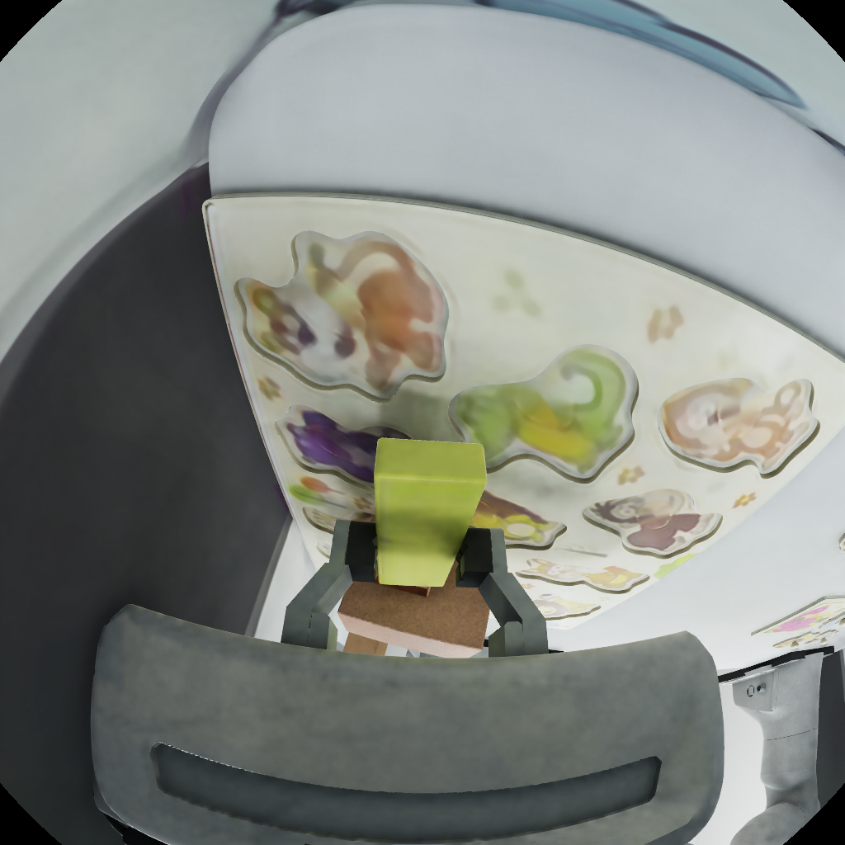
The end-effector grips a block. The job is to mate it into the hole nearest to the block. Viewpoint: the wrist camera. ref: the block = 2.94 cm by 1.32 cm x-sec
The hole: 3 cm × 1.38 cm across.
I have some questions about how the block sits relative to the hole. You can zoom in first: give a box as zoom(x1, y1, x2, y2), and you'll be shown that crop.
zoom(310, 380, 550, 620)
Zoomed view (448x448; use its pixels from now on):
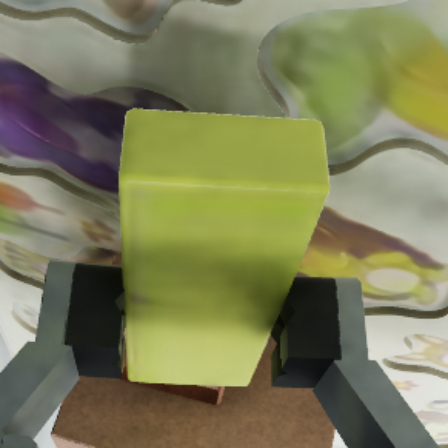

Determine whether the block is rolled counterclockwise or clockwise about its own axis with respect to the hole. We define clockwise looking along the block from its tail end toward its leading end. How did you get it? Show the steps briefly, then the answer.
Across its leading end, its midline runs from (128, 357) to (248, 363)
Matched to the hole, that would run from (131, 345) to (247, 375)
So it's rolled about 13° counterclockwise
So: counterclockwise

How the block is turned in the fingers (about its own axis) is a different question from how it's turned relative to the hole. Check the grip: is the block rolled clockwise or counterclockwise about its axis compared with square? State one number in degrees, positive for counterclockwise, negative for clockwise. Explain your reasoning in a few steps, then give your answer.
Across its leading end, its midline runs from (128, 357) to (248, 363)
Square in the fingers, that would run from (128, 356) to (248, 363)
So it's rolled about 1° counterclockwise
So: +1

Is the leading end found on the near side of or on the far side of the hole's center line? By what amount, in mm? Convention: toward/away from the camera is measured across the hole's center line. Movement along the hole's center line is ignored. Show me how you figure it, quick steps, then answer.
Leading end at (189, 361), hole at (170, 367)
Gap along the axis ≈ 13.1 mm
Pushed straight in, it lands at (185, 376)
Its miss has a component of 6.0 px to the near side
Scale that way ≈ 3.54 px/mm
Offset = 6.0 / 3.54 = 1.7 mm
So: 1.7 mm to the near side

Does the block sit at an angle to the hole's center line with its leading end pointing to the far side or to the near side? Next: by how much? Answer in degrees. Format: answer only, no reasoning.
1° to the near side

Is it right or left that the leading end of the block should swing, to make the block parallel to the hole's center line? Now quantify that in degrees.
0°

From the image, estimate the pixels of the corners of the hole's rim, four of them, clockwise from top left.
(123, 329), (231, 358), (219, 406), (107, 375)

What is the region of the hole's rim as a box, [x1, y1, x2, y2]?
[107, 329, 231, 406]

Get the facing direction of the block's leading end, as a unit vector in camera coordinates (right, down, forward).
[-0.08, 0.67, 0.74]

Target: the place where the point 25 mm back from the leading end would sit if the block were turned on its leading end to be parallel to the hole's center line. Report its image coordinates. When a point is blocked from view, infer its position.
(196, 324)

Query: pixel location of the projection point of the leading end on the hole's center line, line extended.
(172, 351)
